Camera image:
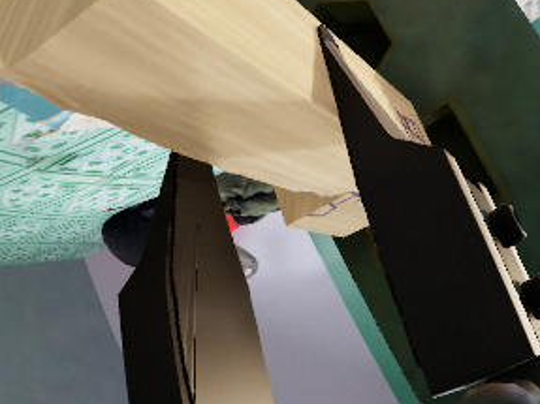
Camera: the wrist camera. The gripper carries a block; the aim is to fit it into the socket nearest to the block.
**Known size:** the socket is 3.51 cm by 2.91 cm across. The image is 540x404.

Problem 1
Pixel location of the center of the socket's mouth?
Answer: (415, 183)

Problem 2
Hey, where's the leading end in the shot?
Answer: (378, 170)

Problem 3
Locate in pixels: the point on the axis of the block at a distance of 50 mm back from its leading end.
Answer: (269, 116)

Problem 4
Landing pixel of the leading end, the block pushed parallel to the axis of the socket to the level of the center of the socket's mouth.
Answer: (383, 169)

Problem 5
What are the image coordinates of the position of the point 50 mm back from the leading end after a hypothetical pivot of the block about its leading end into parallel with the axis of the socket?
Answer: (313, 177)

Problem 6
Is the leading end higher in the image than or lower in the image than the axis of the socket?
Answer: Higher

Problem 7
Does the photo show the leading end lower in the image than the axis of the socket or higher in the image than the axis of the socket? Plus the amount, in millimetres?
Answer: Higher, 4.0 mm

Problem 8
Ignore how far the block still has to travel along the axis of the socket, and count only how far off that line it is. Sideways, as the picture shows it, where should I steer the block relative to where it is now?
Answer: Further right

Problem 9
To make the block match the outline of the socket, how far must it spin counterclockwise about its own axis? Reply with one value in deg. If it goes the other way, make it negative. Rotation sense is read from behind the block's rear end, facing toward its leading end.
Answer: 1.3

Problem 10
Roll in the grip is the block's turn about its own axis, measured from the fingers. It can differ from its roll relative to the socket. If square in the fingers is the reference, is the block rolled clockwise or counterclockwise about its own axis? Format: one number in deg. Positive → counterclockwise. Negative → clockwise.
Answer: -0.2

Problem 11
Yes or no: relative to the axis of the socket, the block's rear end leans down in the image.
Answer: No

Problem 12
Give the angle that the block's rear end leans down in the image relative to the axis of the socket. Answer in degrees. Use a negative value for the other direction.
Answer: -12.1

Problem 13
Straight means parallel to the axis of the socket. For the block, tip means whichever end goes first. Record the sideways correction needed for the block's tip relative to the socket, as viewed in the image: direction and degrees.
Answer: Left, 10.2°

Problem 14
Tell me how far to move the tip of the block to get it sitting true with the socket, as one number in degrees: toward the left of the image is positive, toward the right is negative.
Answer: 10.2°
